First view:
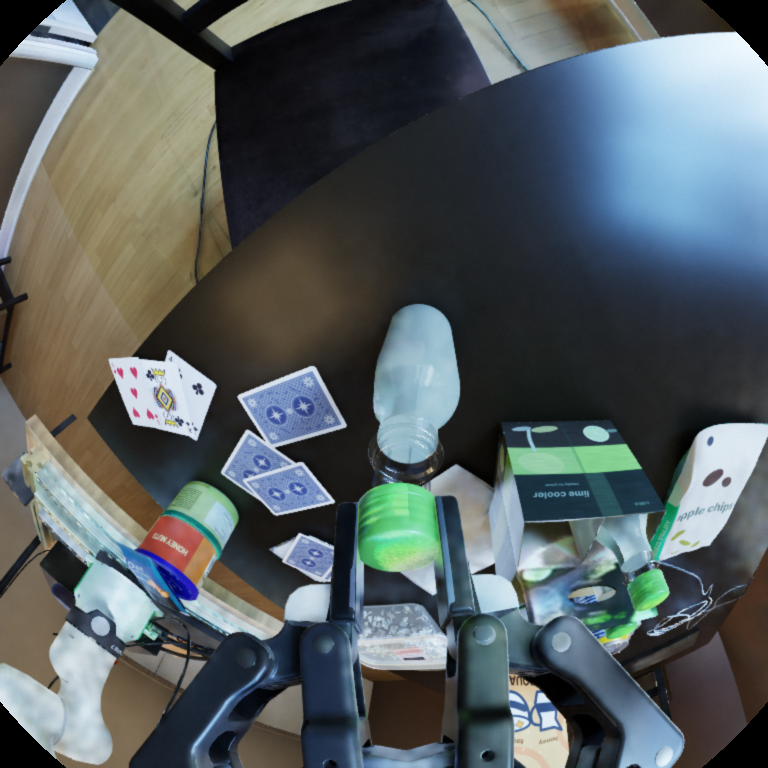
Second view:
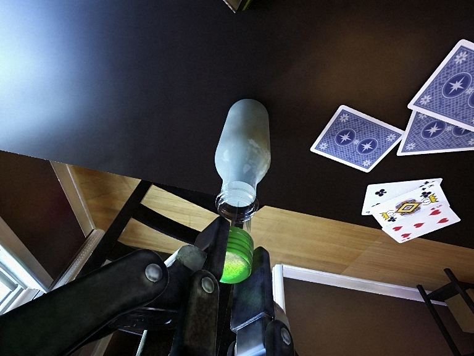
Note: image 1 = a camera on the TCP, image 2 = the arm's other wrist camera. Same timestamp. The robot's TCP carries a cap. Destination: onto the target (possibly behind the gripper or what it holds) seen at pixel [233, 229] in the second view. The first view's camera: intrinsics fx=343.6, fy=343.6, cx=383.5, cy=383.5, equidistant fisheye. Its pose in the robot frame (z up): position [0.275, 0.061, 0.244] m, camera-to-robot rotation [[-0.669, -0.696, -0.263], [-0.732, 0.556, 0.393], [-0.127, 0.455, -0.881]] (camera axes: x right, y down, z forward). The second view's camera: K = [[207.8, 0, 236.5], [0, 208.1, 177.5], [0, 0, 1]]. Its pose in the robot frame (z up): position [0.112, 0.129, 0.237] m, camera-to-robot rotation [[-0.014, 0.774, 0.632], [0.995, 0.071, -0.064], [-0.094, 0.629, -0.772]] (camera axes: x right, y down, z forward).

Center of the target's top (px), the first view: (401, 492)
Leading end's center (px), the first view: (397, 507)
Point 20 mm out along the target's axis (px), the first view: (394, 538)
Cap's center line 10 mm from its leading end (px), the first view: (398, 533)
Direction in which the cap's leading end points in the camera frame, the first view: [0.01, -0.53, 0.85]
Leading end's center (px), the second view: (231, 242)
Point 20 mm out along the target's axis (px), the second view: (229, 260)
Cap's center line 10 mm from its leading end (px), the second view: (228, 256)
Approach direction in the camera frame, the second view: [0.09, -0.63, 0.77]
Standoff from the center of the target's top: 8.3 mm
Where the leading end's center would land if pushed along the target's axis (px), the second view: (233, 230)
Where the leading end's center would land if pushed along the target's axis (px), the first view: (400, 490)
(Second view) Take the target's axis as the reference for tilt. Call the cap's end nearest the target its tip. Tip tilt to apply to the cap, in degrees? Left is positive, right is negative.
+2.4°
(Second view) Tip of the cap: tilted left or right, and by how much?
Right by 2.4°
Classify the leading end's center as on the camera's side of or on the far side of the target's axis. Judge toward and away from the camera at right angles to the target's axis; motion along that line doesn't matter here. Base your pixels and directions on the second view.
Far side
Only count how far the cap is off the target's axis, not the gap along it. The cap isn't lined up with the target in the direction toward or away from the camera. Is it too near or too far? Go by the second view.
Too far
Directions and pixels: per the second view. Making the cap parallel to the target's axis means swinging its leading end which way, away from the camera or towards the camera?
Towards
